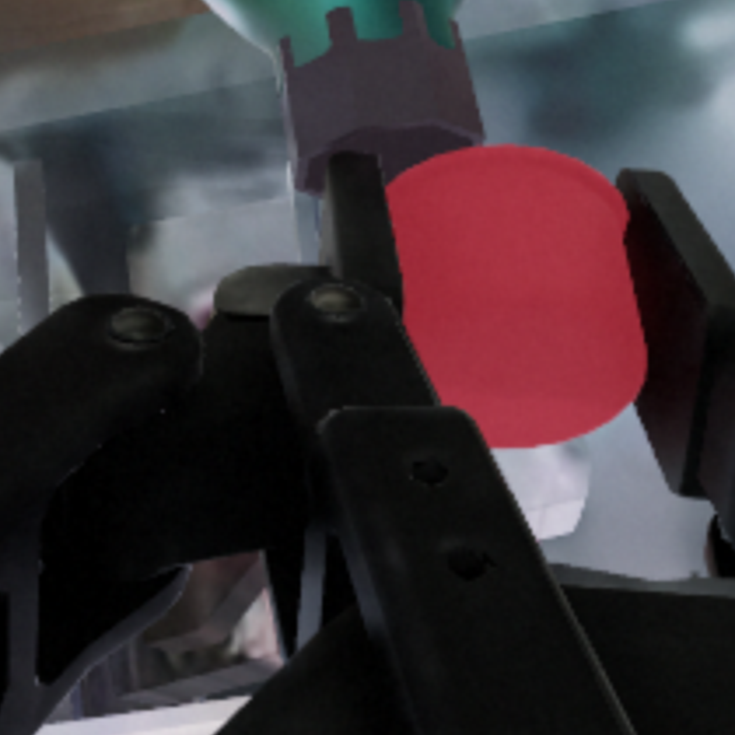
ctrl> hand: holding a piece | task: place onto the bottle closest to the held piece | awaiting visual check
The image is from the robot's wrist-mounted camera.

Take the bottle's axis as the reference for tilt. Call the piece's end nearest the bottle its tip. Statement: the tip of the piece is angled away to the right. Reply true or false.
true
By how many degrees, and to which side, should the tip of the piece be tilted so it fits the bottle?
7° to the left
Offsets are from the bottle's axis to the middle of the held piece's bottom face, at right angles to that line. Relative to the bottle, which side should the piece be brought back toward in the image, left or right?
Left
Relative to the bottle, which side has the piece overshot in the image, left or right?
Right
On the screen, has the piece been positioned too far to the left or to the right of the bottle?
It has been positioned too far to the right.
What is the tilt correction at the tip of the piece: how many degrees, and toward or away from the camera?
20° toward the camera
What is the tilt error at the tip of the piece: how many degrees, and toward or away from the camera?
20° away from the camera
